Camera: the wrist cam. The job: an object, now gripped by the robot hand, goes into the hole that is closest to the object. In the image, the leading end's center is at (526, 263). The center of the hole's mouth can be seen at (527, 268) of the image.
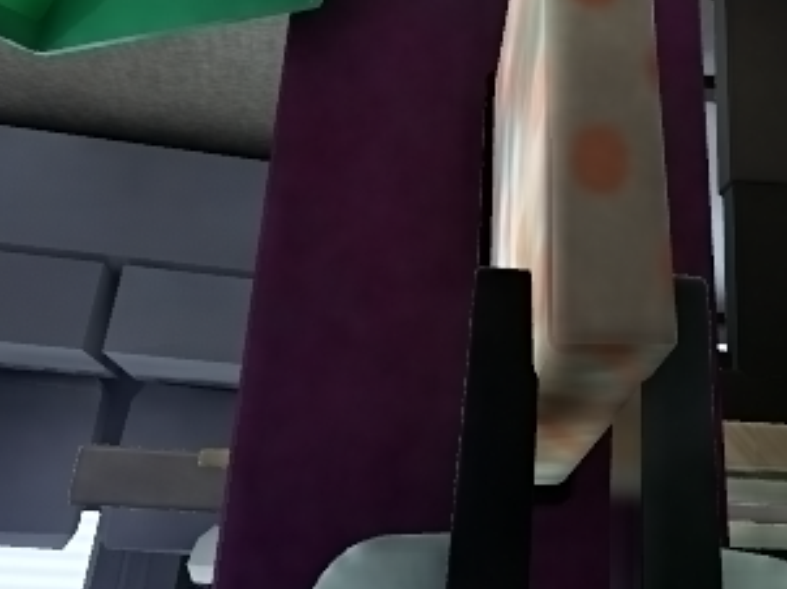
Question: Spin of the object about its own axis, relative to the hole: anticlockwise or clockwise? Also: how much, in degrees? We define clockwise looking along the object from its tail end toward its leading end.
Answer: anticlockwise, 1°
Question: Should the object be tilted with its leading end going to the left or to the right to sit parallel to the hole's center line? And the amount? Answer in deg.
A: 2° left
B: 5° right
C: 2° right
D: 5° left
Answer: C
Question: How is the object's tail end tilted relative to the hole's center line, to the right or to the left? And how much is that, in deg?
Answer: right, 2°
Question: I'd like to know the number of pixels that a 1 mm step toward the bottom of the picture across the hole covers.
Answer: 5.9
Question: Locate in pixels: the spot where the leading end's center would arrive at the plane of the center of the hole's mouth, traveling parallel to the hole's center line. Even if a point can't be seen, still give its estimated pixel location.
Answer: (525, 268)
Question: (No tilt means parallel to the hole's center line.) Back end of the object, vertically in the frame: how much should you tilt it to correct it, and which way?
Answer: 7°, down
